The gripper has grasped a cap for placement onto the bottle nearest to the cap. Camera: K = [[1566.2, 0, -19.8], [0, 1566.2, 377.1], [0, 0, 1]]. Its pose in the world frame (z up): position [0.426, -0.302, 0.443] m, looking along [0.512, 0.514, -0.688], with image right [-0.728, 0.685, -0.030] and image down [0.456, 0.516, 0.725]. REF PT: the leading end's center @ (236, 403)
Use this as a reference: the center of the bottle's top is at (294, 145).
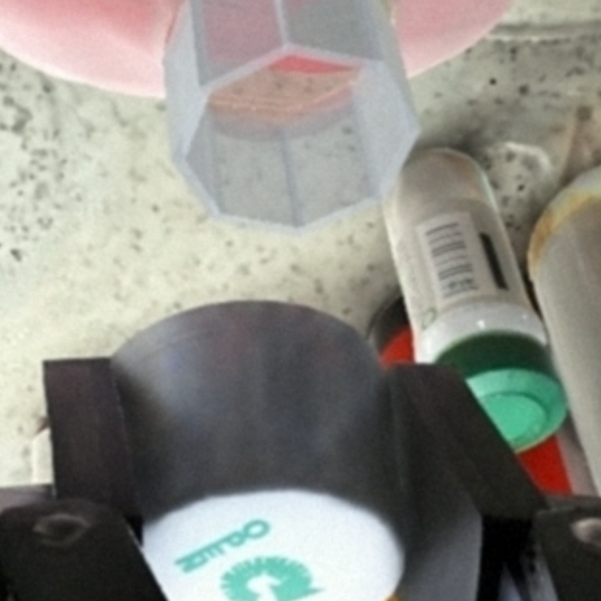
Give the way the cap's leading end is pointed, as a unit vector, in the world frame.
[0.00, -0.02, -1.00]
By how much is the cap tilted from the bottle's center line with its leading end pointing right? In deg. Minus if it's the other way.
-1
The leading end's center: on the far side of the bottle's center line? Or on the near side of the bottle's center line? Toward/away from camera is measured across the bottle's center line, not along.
Far side
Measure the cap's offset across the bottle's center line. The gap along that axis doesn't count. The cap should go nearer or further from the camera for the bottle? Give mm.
Nearer, 16 mm.
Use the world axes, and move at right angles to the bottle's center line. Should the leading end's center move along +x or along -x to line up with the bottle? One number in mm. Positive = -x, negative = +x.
+17
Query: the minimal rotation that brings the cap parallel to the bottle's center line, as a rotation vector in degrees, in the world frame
[1, 0, 0]
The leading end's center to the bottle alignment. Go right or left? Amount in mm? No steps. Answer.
10 mm right
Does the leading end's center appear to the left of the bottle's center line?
Yes
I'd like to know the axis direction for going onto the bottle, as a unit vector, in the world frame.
[0.00, 0.00, -1.00]
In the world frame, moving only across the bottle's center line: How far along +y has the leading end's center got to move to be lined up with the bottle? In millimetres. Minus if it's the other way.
-9
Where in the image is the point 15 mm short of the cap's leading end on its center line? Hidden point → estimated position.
(250, 511)
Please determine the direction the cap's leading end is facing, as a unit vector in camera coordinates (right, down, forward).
[0.01, -0.73, 0.68]
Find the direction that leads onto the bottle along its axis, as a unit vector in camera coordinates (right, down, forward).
[0.03, -0.72, 0.69]
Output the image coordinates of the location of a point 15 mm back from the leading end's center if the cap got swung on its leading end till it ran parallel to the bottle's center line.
(248, 510)
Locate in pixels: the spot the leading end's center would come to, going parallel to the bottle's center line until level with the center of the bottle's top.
(220, 266)
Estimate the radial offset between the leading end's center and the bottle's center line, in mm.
19
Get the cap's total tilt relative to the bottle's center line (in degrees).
1
